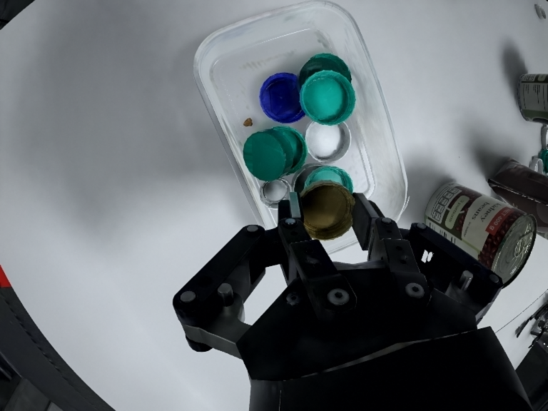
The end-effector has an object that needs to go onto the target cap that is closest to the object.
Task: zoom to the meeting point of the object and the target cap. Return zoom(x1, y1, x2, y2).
zoom(250, 120, 380, 250)
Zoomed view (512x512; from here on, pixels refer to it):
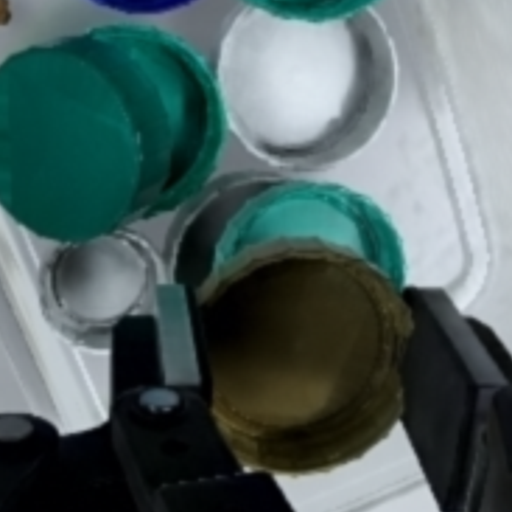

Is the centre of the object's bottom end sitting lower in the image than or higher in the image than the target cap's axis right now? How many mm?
1.8 mm lower

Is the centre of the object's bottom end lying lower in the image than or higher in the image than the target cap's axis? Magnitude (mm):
1.8 mm lower

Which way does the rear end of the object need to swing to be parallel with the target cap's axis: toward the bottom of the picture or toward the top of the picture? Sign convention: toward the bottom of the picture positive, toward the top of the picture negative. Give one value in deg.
-3

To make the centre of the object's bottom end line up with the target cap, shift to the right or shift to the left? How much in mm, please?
14.3 mm right

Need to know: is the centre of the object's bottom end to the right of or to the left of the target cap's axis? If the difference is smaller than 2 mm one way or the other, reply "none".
left

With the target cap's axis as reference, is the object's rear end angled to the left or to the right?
left

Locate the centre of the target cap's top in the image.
(317, 285)

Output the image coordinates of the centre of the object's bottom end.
(291, 343)

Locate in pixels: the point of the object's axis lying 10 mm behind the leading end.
(301, 366)

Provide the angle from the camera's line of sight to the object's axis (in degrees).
24

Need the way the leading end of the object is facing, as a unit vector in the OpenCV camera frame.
[0.03, -0.37, 0.93]

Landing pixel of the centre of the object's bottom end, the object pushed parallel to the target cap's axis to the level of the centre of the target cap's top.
(249, 294)

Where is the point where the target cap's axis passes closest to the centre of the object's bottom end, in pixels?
(368, 331)
